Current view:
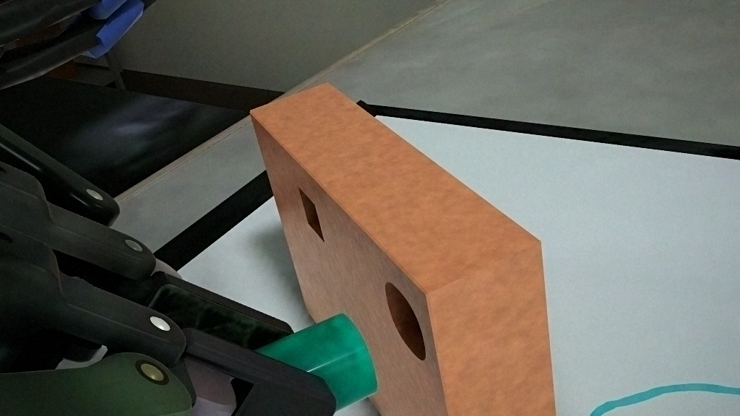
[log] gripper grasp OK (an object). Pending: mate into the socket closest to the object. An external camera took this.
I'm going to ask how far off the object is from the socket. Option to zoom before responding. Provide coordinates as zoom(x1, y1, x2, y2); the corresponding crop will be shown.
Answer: zoom(260, 176, 500, 416)
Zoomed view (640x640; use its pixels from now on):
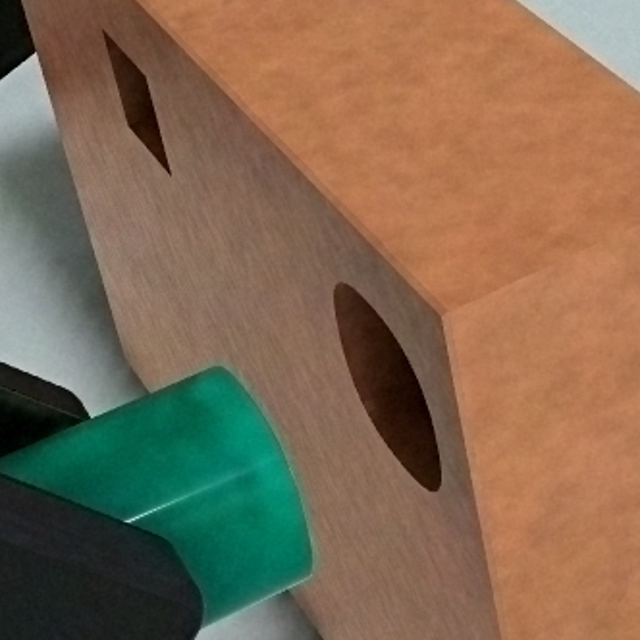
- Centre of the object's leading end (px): (264, 469)
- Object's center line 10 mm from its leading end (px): (157, 518)
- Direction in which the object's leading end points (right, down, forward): [0.89, -0.35, 0.29]
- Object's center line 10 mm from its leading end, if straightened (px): (158, 520)
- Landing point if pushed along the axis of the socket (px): (411, 400)

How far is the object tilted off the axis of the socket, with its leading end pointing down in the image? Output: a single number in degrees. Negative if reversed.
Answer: 1.0

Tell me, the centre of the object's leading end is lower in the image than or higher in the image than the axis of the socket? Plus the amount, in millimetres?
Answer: 2.0 mm lower

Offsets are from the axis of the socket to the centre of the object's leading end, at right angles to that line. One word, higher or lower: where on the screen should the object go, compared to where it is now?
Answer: higher

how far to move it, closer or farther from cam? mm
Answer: farther, 5.7 mm
